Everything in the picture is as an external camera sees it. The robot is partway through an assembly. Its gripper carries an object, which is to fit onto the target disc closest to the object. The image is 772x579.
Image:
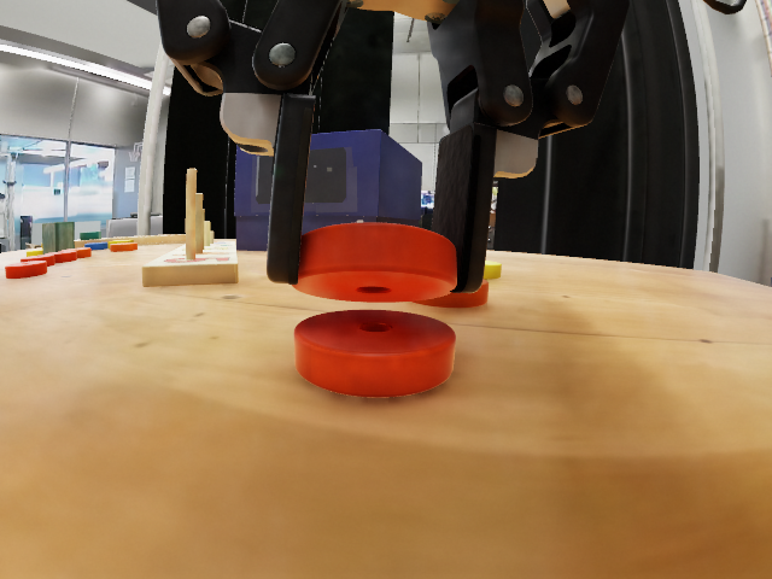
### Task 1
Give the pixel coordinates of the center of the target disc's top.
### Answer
(375, 327)
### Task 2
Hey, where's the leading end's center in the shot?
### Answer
(373, 290)
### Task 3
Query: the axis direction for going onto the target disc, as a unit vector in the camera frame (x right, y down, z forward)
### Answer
[-0.03, 0.98, 0.17]
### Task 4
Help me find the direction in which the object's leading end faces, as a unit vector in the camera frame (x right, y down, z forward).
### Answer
[-0.01, 0.98, -0.19]
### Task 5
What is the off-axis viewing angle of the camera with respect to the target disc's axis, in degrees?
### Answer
74
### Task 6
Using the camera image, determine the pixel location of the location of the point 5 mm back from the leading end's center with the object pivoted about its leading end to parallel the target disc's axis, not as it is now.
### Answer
(374, 267)
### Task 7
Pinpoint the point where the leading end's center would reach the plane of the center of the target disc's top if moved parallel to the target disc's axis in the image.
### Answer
(372, 327)
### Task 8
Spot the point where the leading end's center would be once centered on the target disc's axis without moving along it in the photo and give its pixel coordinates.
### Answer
(376, 289)
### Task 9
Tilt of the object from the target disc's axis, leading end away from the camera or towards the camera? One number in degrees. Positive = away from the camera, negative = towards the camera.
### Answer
-21
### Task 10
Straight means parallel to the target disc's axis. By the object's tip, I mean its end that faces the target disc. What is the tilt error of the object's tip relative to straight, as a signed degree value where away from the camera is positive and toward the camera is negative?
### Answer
-21°
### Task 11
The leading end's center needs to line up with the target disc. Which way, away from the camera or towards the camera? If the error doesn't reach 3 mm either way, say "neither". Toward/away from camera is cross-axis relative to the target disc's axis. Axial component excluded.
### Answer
neither
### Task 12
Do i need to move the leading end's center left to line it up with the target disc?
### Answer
No
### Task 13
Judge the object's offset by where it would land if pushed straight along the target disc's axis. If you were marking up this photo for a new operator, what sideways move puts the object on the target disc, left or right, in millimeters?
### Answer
Right, 1 mm
